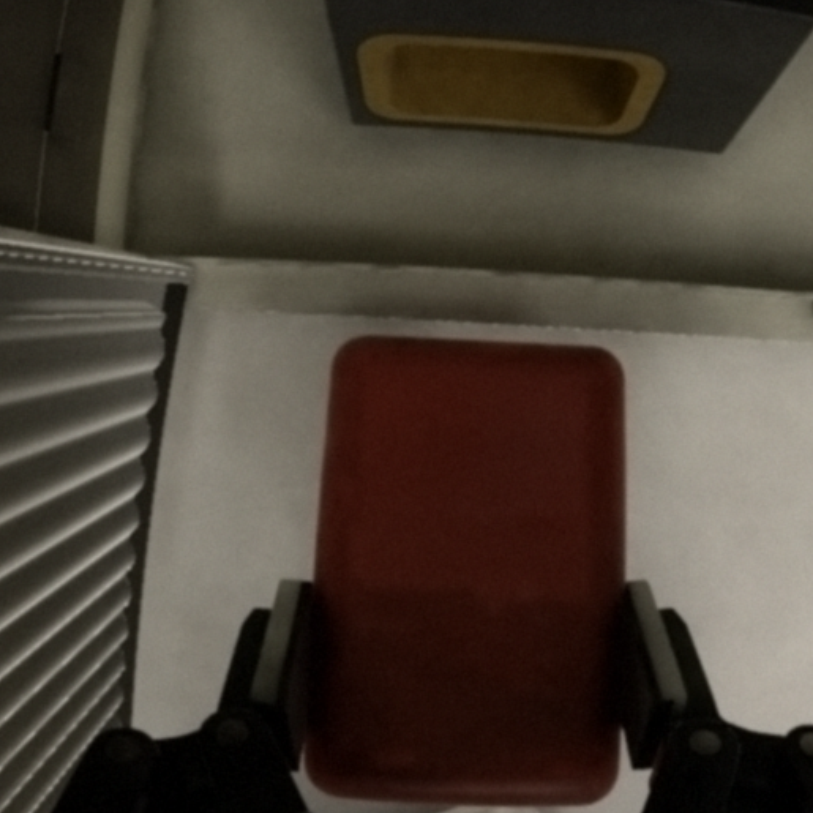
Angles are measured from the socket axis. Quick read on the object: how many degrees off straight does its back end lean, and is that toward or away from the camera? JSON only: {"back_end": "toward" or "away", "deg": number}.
{"back_end": "toward", "deg": 6.5}
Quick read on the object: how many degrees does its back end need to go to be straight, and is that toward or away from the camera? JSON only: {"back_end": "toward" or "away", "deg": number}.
{"back_end": "away", "deg": 6.5}
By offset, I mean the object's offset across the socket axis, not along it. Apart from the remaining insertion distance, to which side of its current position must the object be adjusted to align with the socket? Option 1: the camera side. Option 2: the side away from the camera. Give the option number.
2
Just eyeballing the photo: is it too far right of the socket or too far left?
It's too far left.
